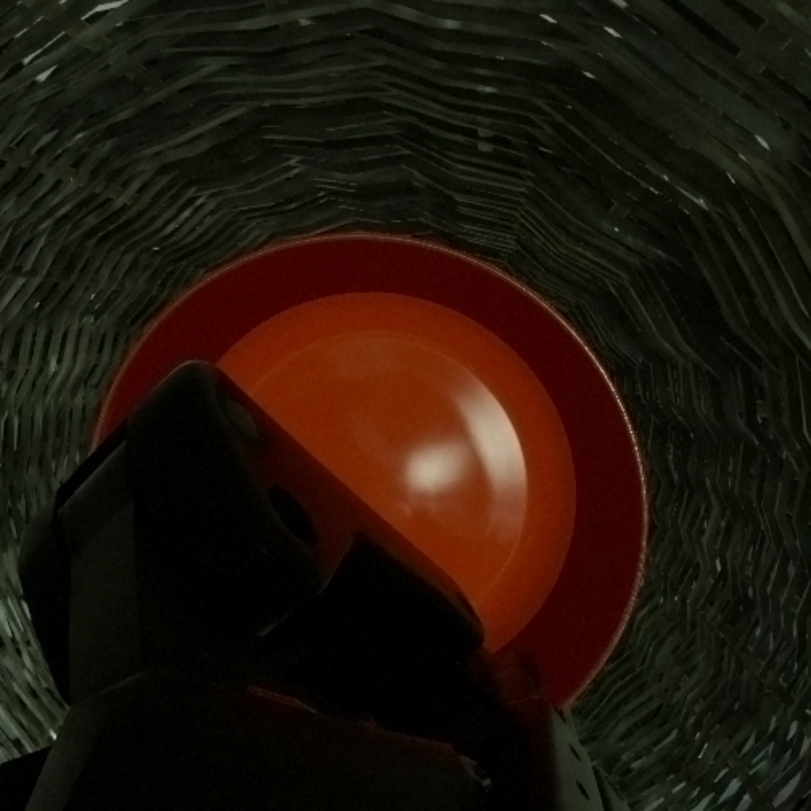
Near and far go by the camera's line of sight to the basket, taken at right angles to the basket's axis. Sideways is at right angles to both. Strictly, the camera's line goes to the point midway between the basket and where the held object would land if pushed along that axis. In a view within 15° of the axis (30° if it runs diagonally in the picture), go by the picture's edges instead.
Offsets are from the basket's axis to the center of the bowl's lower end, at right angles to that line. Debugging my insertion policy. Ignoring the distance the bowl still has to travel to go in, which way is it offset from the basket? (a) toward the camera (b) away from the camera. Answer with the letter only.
a

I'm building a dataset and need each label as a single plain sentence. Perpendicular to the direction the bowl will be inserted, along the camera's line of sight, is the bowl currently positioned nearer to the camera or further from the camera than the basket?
It is positioned nearer to the camera.

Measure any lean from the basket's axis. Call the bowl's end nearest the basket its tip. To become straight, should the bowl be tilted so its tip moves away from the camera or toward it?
It should be tilted so its tip moves toward the camera.

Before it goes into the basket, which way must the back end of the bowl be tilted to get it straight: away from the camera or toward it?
The back end must be tilted 5° away from the camera.

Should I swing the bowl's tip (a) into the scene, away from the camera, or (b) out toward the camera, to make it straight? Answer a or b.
b
